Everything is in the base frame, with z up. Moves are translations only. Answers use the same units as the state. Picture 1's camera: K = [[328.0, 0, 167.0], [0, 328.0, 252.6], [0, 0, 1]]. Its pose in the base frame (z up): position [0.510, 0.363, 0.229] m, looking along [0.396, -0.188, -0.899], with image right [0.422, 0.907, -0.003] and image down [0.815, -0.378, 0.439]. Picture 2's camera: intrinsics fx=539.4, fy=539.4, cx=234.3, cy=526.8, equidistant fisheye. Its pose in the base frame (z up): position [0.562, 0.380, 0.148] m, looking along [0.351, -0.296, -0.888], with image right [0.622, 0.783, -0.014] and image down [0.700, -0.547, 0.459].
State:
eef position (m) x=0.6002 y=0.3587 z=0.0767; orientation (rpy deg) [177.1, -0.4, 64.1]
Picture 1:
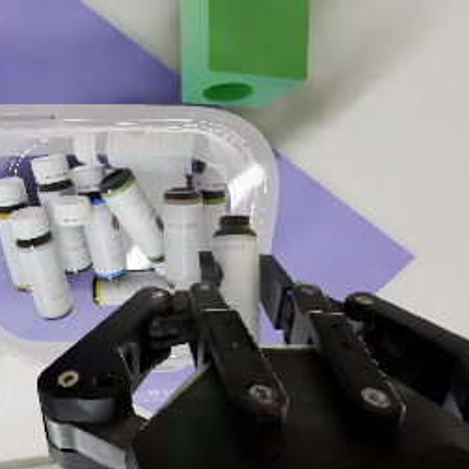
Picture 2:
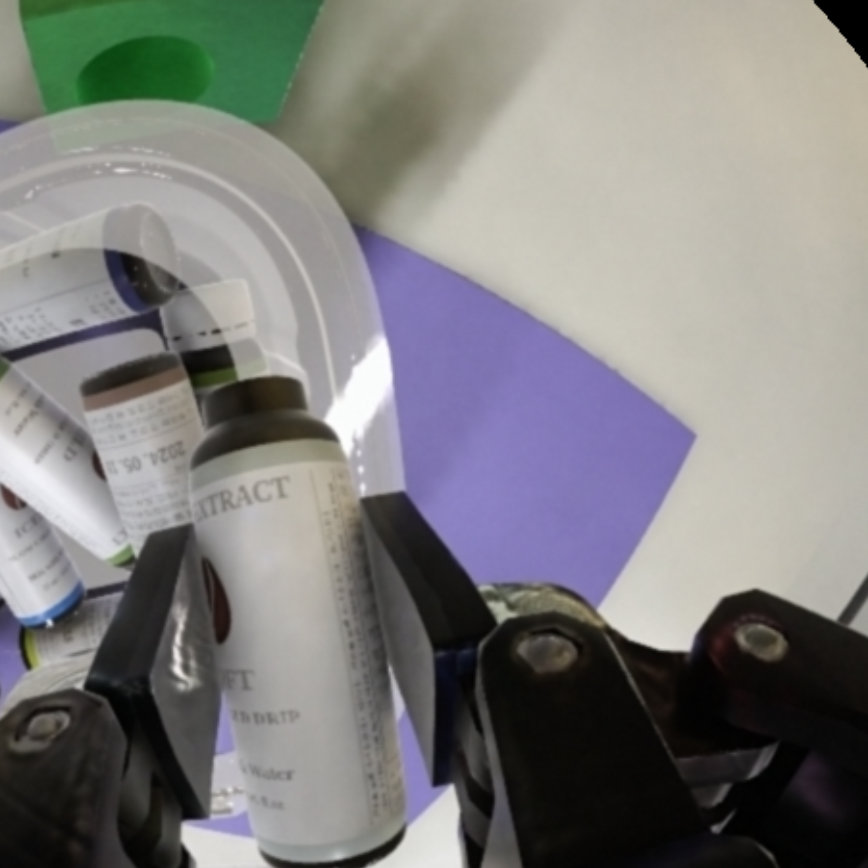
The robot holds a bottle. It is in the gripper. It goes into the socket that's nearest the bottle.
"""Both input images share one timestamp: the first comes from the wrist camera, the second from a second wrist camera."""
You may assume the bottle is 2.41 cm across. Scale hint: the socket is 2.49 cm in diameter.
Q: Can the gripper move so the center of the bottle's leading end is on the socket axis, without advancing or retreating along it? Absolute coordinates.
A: x=0.5976 y=0.3550 z=0.0792
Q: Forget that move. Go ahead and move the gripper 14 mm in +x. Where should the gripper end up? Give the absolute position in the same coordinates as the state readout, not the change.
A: x=0.6142 y=0.3587 z=0.0767
